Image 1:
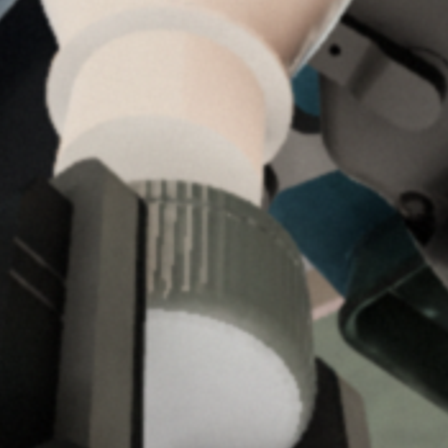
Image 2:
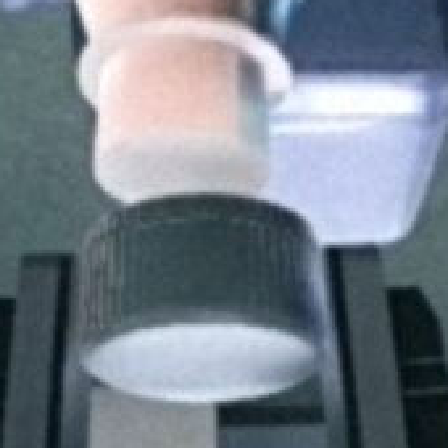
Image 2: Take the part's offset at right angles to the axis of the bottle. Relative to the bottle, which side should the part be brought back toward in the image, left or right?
Left
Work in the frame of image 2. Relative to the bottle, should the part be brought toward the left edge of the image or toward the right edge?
It should be brought toward the left edge.
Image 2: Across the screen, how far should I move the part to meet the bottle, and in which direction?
2.8 mm to the left
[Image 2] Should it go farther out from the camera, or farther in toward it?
Farther out from the camera, 0.7 mm.
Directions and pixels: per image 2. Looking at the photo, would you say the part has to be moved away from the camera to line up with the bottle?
Yes
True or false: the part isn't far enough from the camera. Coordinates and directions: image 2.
True
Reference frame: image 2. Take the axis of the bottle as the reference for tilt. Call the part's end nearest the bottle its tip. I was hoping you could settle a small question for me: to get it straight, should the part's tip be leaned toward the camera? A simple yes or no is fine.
Yes
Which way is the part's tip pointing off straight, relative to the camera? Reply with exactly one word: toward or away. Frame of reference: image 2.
away
